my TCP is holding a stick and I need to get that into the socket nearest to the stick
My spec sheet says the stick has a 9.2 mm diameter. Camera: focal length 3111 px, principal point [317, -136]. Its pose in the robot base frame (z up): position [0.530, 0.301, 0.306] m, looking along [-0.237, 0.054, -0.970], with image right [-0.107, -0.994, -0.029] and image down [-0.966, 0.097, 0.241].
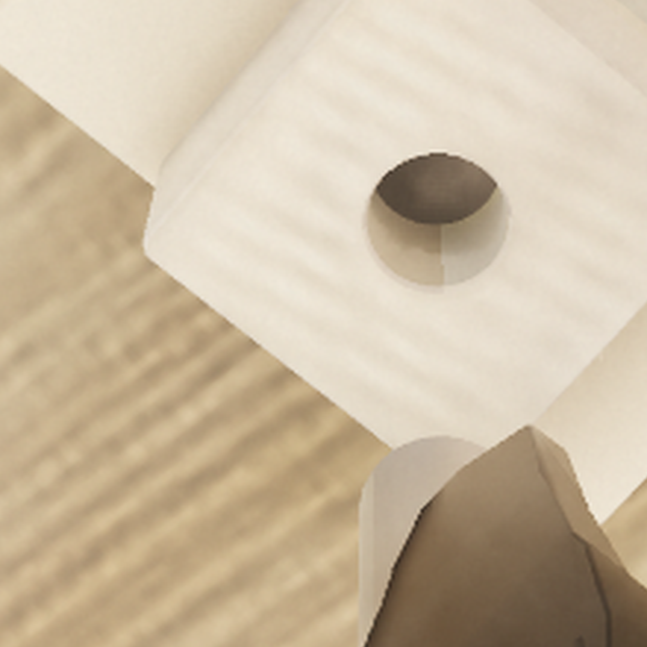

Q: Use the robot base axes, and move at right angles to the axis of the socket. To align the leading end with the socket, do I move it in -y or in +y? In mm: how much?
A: -y, 0.6 mm
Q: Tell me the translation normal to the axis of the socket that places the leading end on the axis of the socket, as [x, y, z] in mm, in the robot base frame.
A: [4.6, -0.6, 0.0]
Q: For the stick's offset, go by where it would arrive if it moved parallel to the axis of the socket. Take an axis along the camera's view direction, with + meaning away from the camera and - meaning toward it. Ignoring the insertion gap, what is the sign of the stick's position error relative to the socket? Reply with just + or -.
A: +
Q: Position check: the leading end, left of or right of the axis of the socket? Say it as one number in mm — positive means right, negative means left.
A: -0.2
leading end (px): [440, 508]
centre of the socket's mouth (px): [437, 224]
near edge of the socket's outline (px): [436, 156]
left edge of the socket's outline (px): [365, 226]
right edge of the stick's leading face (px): [521, 506]
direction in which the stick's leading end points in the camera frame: [0.02, -0.24, 0.97]
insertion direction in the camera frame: [0.03, -0.24, 0.97]
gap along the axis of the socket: 33.1 mm
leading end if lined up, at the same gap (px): [442, 432]
